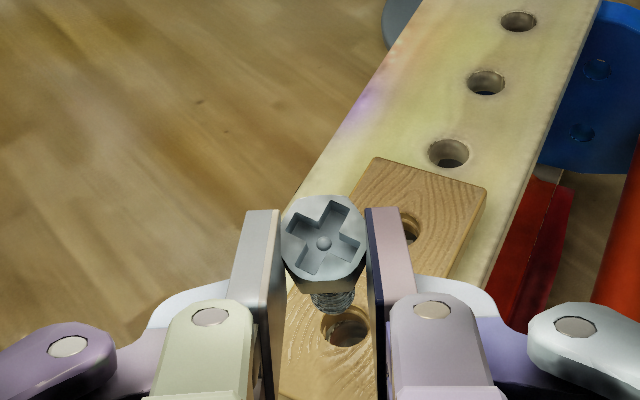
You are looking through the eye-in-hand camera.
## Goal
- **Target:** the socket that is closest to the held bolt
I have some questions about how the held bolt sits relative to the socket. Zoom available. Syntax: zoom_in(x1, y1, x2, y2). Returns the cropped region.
zoom_in(190, 160, 430, 400)
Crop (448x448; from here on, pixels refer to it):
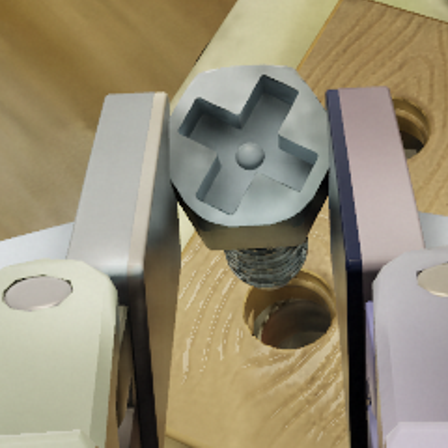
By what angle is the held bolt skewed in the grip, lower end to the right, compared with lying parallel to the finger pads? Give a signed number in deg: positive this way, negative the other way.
1
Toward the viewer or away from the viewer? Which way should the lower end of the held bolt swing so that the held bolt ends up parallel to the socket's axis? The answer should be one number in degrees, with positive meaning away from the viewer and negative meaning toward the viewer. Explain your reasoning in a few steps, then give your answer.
If it were straight, the held bolt would be seen about 32° from end-on
It's seen about 14° from end-on
Its back end leans 32 - 14 = 18° toward the viewer, so its lower end points away from the viewer
Answer: -18
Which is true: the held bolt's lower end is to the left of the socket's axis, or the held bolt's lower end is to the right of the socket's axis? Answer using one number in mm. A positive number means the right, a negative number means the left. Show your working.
Lower end at [269, 262], socket at [289, 307]
Gap along the axis ≈ 13.2 mm
Pushed straight in, it lands at [277, 309]
Its miss has a component of 11.9 px to the left
Scale that way ≈ 6.7 px/mm
Offset = 11.9 / 6.7 = 1.8 mm
Answer: -1.8
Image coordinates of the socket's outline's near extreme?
[296, 348]
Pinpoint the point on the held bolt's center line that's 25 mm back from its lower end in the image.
[260, 212]
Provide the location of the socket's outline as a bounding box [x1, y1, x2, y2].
[244, 268, 335, 348]
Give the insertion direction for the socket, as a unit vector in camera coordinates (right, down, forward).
[0.11, 0.64, 0.76]
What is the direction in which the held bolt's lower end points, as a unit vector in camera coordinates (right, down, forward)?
[0.06, 0.38, 0.92]
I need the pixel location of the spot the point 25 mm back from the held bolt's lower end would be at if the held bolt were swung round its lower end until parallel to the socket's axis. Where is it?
[250, 157]
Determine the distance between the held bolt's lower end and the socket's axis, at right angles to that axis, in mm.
1.8
